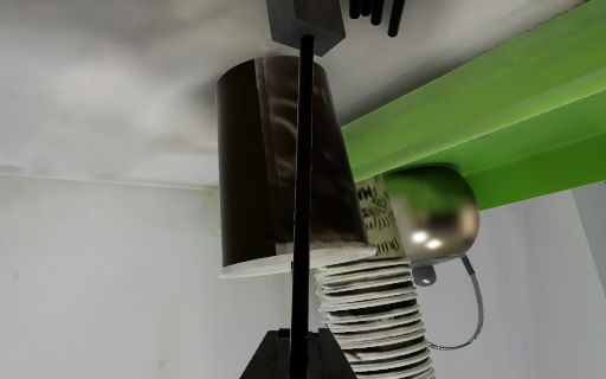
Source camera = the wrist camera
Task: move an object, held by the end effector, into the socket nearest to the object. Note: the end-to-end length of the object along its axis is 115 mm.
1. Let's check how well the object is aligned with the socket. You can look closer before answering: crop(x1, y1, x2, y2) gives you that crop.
crop(240, 0, 380, 140)
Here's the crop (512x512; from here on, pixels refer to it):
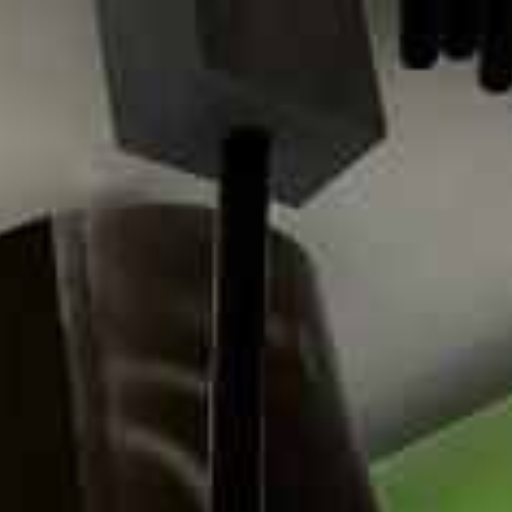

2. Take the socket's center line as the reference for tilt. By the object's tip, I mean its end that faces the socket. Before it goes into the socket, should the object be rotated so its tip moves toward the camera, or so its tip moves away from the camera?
It should be rotated so its tip moves toward the camera.

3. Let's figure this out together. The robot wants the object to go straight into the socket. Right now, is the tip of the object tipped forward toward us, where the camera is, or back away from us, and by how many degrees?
Back away from us, 5 degrees.

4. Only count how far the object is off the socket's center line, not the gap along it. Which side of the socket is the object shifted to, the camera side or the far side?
The camera side, 3 mm.

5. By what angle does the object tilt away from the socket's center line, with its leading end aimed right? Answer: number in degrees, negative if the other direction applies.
9
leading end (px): (244, 147)
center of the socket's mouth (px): (246, 143)
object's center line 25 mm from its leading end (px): (237, 414)
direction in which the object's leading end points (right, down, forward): [0.02, -0.95, 0.31]
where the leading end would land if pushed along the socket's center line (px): (239, 123)
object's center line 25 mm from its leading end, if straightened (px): (291, 420)
